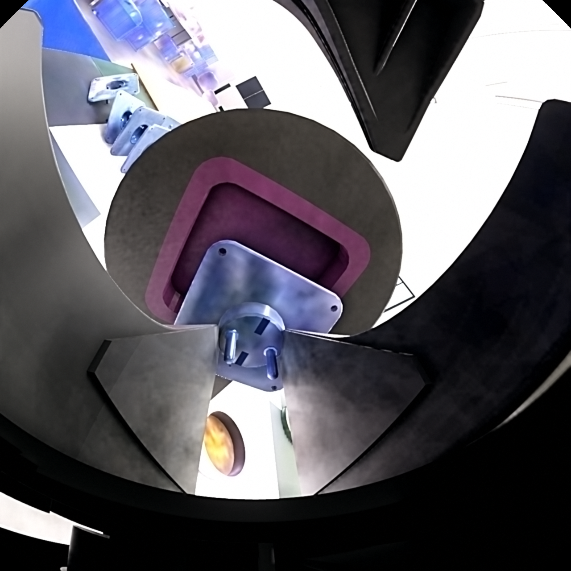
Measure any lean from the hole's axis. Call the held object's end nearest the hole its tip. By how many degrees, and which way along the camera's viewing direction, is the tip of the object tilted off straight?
7° away from the camera
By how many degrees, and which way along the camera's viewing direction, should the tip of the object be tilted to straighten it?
7° toward the camera
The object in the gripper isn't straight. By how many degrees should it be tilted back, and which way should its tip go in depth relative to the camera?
7°, tip toward the camera
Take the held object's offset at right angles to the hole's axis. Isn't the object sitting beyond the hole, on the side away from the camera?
Yes
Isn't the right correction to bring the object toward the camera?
Yes
